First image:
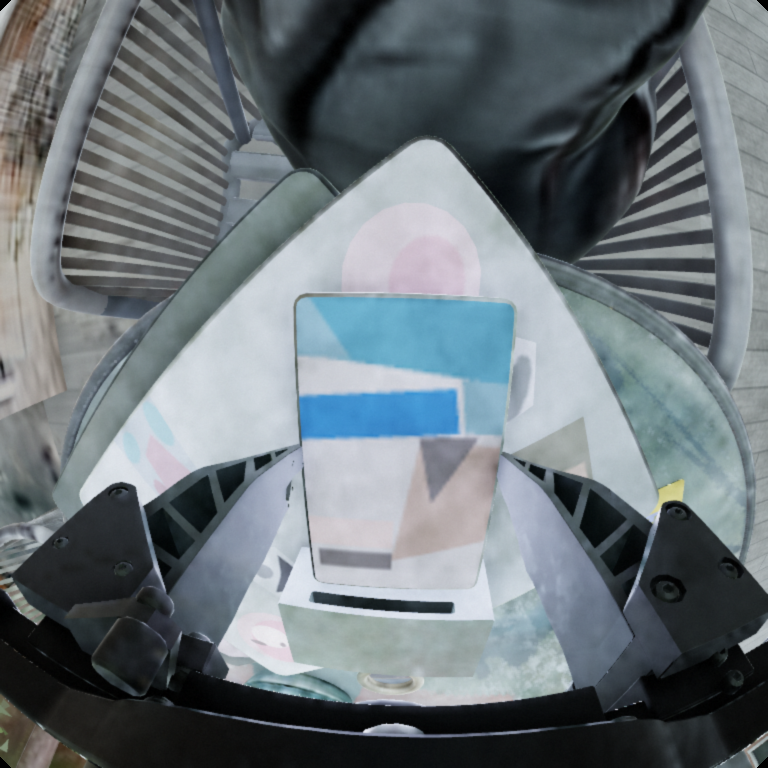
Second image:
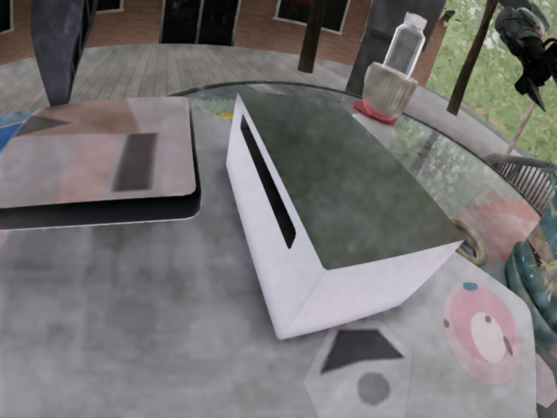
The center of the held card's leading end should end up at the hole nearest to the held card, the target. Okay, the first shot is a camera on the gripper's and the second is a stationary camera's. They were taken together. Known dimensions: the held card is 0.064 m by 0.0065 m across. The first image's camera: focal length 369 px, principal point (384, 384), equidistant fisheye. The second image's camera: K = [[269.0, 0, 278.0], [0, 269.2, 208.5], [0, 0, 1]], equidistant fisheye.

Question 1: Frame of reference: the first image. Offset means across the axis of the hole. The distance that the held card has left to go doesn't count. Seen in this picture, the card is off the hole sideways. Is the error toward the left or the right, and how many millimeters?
Toward the right, 5.1 mm
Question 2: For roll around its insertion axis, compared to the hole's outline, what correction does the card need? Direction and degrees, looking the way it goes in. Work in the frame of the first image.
Clockwise 1.7°
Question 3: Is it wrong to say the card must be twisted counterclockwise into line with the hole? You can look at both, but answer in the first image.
Yes
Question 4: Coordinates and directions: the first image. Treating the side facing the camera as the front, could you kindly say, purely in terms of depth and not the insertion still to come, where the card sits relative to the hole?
In front of it
